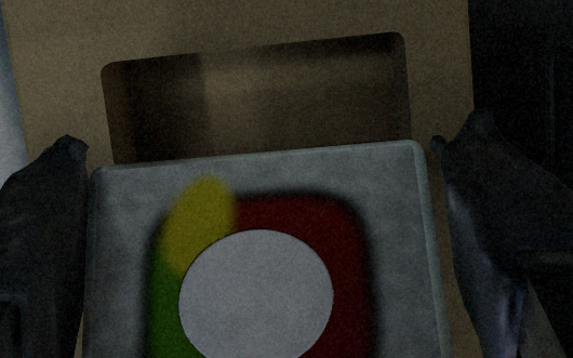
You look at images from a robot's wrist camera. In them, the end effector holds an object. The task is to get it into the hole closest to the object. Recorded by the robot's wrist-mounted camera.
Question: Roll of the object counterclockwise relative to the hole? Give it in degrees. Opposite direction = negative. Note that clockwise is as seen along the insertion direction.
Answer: 0

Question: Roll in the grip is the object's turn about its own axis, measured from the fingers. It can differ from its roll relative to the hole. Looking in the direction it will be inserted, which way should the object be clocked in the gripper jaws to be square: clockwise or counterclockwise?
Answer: Clockwise

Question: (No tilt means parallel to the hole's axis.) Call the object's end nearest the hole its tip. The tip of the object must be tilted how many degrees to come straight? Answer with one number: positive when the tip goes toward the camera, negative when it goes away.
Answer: -34°

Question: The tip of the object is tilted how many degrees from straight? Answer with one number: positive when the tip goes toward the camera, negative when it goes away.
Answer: +34°

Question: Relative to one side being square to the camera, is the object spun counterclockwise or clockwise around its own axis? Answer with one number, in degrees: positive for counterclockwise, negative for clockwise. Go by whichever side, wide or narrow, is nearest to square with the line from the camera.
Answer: 4

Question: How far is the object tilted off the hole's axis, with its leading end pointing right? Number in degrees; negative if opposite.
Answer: -1
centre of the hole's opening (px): [260, 132]
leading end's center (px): [263, 196]
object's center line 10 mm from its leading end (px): [266, 273]
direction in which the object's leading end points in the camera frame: [-0.04, -0.77, 0.64]
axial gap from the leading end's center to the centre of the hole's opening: 21 mm
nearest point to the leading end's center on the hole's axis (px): [262, 197]
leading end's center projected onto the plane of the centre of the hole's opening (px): [261, 131]
